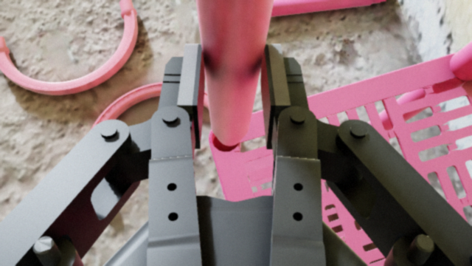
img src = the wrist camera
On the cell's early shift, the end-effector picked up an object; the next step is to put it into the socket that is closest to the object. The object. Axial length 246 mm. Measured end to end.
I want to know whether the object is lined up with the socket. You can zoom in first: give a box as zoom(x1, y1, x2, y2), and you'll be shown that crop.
zoom(170, 80, 270, 180)
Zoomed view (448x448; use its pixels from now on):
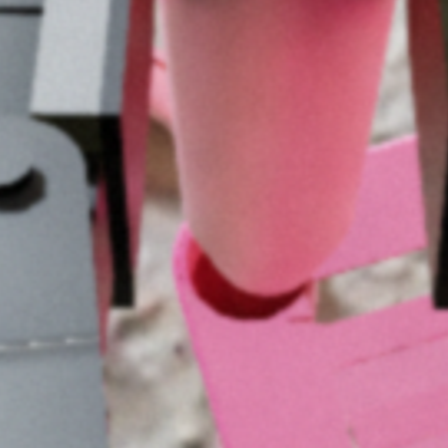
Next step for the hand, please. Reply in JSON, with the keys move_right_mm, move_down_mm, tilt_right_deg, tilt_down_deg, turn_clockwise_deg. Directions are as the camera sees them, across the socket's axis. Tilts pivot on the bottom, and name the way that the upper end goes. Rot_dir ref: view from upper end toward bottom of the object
{"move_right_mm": -3.4, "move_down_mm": -3.3, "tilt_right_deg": -1, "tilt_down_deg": 2, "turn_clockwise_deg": 0}
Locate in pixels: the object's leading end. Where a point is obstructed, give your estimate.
[267, 239]
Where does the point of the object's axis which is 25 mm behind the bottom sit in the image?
[269, 194]
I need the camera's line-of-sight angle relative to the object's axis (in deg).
15
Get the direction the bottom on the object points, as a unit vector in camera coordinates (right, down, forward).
[-0.02, 0.25, 0.97]
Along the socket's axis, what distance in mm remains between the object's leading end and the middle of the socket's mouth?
Unclear when looking along the axis: roughly 13 to 47 mm. A look from the side would help.
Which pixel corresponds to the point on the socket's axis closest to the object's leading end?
[245, 218]
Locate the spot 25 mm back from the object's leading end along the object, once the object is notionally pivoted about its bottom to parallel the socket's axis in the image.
[267, 201]
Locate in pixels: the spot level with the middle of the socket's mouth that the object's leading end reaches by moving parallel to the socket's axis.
[268, 278]
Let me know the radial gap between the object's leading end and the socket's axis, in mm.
5
